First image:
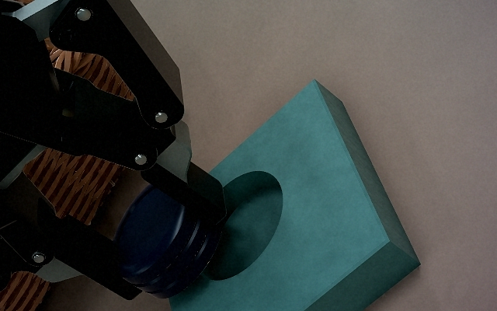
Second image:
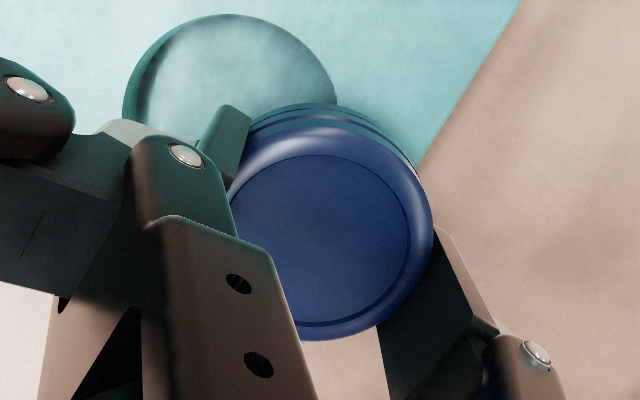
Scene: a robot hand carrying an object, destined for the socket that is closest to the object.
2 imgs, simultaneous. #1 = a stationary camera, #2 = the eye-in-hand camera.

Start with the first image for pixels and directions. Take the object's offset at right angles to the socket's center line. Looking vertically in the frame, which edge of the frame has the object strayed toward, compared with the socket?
The bottom edge

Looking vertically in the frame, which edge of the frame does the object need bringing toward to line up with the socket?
The top edge

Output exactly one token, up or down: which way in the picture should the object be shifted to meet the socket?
up

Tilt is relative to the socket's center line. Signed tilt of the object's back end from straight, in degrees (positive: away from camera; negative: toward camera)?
+5°

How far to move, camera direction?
15.0 mm toward the camera.
